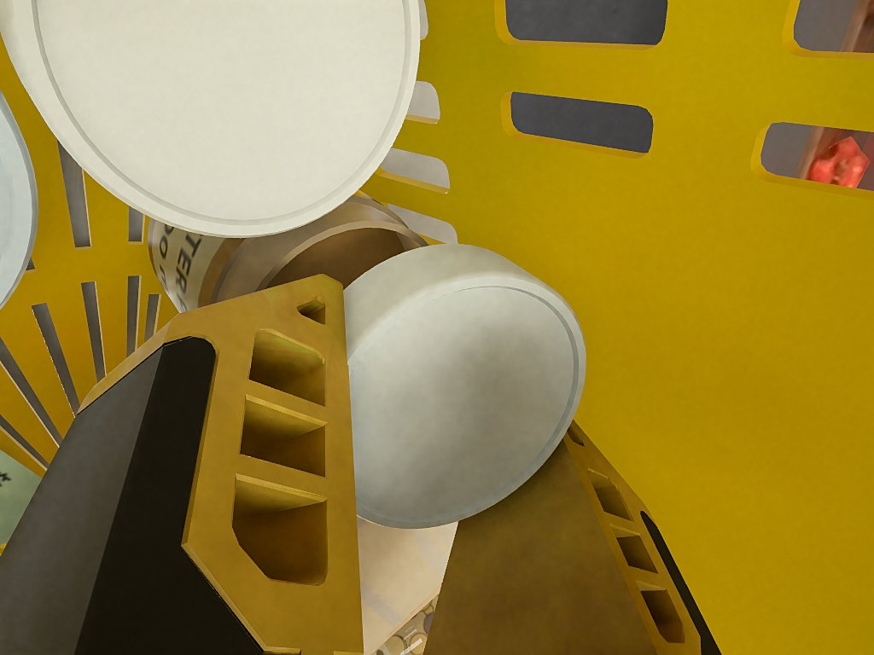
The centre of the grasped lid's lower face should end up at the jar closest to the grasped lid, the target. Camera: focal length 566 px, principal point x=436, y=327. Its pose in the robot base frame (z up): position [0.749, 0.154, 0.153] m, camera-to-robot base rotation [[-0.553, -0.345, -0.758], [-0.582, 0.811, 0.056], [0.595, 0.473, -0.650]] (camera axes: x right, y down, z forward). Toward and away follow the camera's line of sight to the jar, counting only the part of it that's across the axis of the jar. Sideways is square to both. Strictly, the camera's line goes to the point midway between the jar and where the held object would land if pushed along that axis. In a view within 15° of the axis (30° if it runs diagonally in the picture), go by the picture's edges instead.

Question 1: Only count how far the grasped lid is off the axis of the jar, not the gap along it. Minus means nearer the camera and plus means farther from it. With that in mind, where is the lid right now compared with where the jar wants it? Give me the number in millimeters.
+9.5 mm
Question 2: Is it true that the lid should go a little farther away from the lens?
No
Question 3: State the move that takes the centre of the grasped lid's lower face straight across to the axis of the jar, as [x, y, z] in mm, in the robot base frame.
[10.3, 3.2, 0.0]
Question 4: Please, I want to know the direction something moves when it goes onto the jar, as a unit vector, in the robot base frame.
[0.00, 0.00, -1.00]
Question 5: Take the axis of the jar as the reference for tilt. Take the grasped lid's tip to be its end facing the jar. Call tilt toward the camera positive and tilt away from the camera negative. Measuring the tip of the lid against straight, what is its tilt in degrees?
-12°
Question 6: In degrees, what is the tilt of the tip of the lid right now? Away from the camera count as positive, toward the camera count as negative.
+12°
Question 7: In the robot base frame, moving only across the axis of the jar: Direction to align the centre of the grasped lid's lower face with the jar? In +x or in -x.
+x
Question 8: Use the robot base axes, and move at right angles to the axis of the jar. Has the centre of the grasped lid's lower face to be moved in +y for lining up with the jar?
yes
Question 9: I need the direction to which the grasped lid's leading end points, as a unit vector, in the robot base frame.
[-0.23, -0.06, -0.97]
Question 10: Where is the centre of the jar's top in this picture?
x=351, y=333
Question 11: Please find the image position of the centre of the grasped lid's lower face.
x=431, y=372
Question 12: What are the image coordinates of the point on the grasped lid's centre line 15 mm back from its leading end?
x=465, y=414
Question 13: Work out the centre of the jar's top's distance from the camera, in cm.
11.7 cm
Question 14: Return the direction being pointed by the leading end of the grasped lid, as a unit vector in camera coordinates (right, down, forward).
[-0.42, -0.43, 0.80]
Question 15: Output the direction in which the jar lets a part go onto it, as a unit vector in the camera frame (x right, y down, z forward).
[-0.60, -0.47, 0.65]
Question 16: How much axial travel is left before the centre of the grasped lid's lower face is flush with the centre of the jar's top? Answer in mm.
14.7 mm
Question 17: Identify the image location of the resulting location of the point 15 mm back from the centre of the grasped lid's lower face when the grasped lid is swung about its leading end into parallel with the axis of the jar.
x=479, y=415
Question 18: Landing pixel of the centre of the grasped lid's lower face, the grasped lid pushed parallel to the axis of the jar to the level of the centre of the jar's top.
x=391, y=337
